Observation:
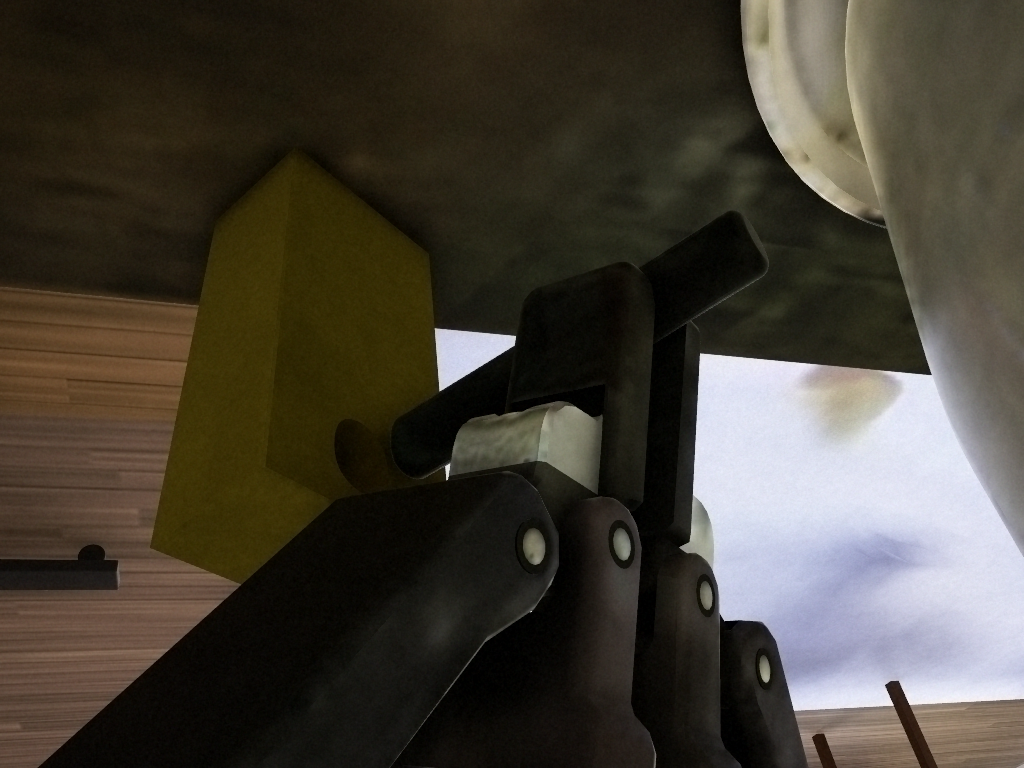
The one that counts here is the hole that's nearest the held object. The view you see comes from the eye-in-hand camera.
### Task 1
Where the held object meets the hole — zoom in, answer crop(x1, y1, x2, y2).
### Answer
crop(260, 310, 540, 590)
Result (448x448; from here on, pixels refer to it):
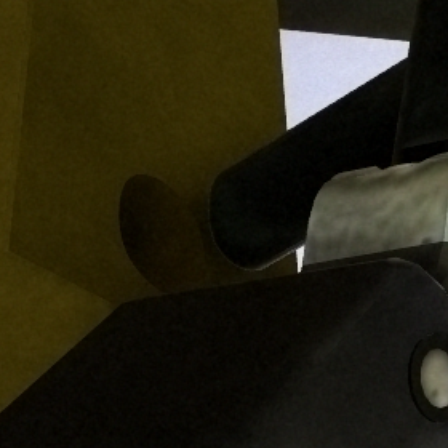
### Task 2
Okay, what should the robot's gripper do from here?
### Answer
Swing the held object's tail end 2° farther from the camera, pivoting on its leading end. Move the held object 0.34 cm up in the image and 0.65 cm closer to the camera. Then push it straight in.
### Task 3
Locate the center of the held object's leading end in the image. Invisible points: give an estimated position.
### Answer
(231, 226)
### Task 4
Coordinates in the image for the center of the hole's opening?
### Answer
(163, 235)
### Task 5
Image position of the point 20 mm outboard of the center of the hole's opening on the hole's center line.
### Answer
(293, 146)
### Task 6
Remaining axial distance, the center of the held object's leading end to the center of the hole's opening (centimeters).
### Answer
0.39 cm
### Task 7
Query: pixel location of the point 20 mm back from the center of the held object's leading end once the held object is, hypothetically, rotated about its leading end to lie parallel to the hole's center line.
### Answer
(361, 139)
